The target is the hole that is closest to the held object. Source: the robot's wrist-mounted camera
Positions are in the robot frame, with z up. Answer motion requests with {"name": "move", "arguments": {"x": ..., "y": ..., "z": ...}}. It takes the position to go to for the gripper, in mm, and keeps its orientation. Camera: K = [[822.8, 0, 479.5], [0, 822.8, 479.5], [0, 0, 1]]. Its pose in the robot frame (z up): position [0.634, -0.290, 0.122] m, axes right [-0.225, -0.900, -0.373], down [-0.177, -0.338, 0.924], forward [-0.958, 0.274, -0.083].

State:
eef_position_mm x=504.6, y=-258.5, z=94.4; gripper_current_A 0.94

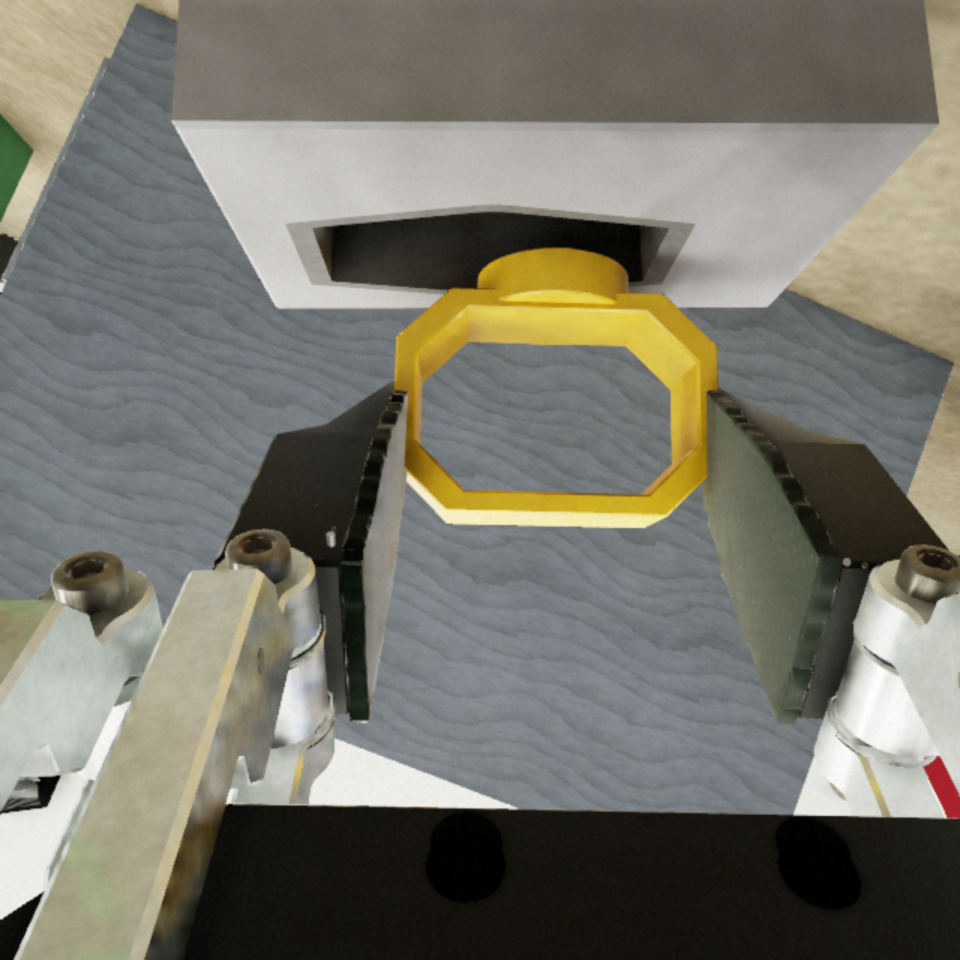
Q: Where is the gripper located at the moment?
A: x=504.6, y=-258.5, z=94.4
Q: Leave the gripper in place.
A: {"name": "move", "arguments": {"x": 504.6, "y": -258.5, "z": 94.4}}
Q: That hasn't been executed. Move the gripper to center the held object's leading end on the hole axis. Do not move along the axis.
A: {"name": "move", "arguments": {"x": 512.3, "y": -250.5, "z": 97.8}}
